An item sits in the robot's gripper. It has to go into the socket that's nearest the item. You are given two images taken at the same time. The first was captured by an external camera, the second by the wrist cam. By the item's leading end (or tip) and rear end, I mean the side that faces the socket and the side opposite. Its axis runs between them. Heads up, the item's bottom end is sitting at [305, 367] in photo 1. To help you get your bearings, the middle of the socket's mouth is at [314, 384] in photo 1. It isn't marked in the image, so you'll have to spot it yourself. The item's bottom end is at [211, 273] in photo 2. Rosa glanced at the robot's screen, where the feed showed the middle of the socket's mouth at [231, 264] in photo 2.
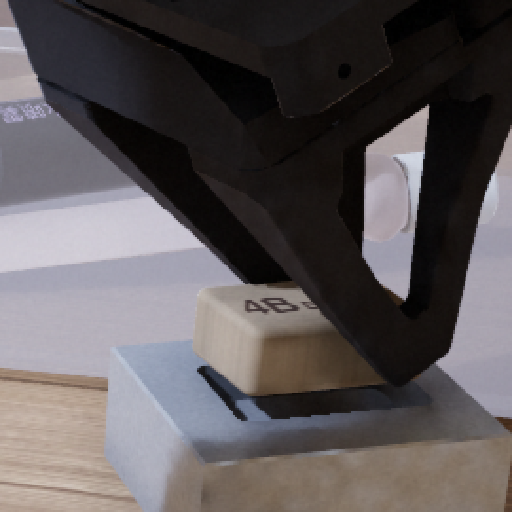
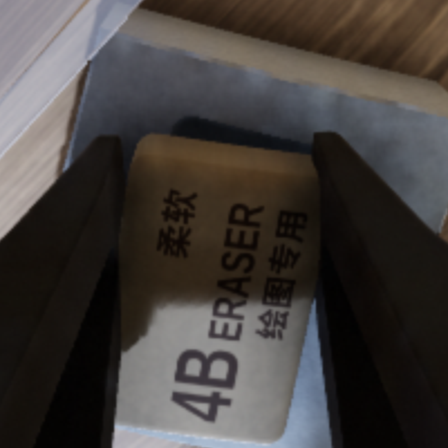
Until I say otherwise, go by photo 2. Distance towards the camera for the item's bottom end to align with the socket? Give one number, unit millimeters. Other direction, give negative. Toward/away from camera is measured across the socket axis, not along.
0.0

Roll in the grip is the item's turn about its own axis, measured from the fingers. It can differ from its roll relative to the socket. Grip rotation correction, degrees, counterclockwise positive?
+9.7°

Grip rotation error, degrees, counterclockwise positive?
-9.7°

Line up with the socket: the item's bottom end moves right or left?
right

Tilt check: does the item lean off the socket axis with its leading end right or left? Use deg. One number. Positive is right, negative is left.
0.8

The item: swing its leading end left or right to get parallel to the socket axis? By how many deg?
left, 0.8°

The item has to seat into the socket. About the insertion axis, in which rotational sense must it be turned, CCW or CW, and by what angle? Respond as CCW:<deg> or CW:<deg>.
CW:6.4

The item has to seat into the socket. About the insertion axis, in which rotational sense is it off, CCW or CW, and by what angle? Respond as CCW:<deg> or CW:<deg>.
CCW:6.4

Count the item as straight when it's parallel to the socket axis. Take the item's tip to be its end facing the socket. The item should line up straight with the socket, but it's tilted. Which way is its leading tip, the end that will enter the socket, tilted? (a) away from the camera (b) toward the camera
a
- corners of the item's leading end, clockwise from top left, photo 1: [187, 352], [359, 336], [425, 382], [246, 400]
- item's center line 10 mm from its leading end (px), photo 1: [311, 318]
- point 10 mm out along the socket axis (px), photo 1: [318, 337]
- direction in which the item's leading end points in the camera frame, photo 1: [-0.07, 0.93, 0.36]
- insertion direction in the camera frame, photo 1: [-0.03, 0.92, 0.40]
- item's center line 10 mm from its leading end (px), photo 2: [210, 302]
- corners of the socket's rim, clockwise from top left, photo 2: [176, 112], [361, 155], [280, 395], [108, 358]
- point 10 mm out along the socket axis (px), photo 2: [233, 295]
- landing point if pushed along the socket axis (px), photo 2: [210, 265]
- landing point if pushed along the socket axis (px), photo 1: [304, 379]

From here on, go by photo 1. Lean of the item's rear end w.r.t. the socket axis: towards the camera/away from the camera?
away

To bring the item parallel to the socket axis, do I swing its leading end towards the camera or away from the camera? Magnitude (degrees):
away, 2.6°
